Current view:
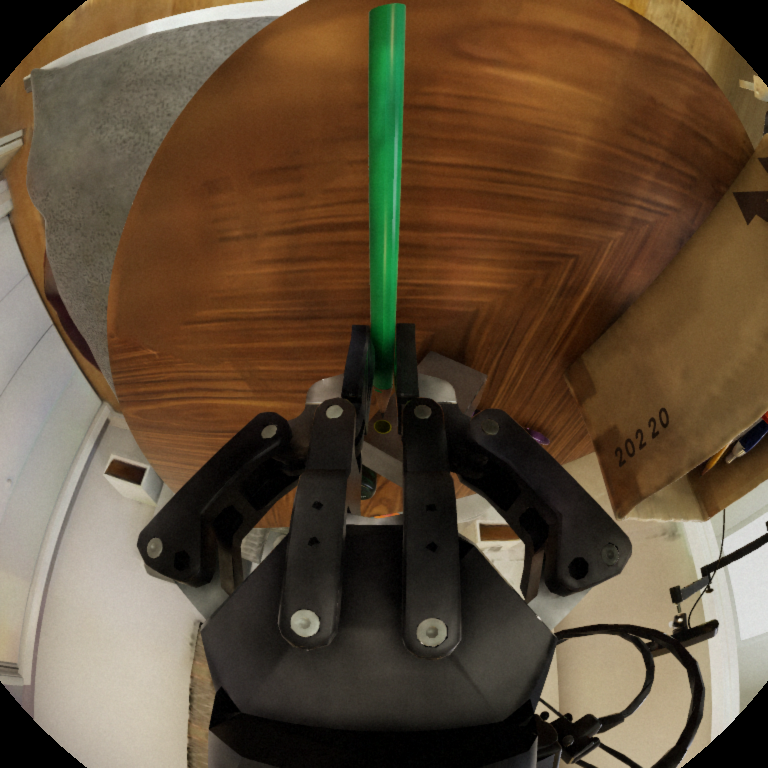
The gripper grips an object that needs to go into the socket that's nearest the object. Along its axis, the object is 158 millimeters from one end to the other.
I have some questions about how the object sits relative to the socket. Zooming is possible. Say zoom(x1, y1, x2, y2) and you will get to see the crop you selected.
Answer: zoom(330, 370, 430, 470)
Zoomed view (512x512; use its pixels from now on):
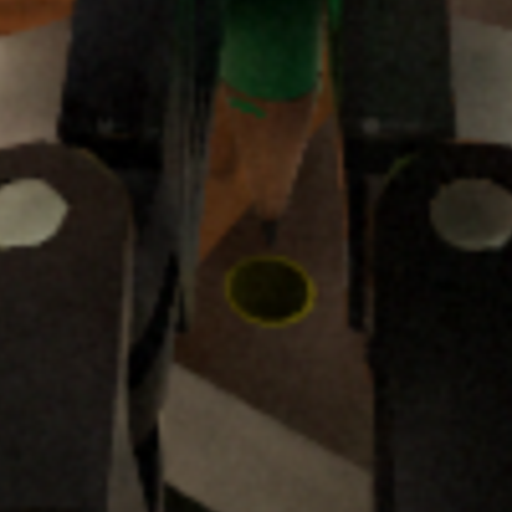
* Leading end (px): (269, 245)
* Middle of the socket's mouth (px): (269, 290)
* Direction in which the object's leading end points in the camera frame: [-0.01, 0.68, 0.73]
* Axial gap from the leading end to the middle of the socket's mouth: 2.1 mm
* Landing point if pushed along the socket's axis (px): (269, 259)
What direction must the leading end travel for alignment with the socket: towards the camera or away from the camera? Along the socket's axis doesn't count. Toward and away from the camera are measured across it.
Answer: Towards
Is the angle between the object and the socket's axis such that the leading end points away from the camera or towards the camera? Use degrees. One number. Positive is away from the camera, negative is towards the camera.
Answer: 0
